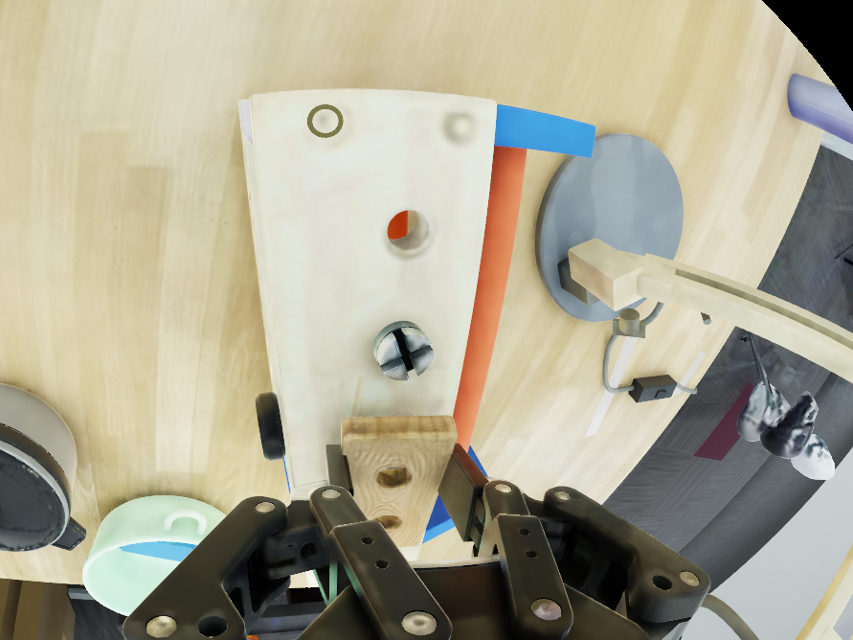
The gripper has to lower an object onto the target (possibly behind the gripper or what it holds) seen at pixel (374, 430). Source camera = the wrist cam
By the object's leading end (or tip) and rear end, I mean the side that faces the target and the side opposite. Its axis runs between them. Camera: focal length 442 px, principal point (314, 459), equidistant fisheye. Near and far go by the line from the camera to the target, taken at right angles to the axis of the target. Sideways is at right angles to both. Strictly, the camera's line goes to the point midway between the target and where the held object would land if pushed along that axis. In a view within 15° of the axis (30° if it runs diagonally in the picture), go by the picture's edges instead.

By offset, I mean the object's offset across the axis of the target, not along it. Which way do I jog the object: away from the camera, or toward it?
toward
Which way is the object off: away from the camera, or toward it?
away
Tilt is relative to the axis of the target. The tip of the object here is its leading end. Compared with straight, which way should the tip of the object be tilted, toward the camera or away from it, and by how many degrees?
Away from the camera, 3°
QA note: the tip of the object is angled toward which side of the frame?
Right
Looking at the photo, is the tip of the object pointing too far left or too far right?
It's pointing too far right.
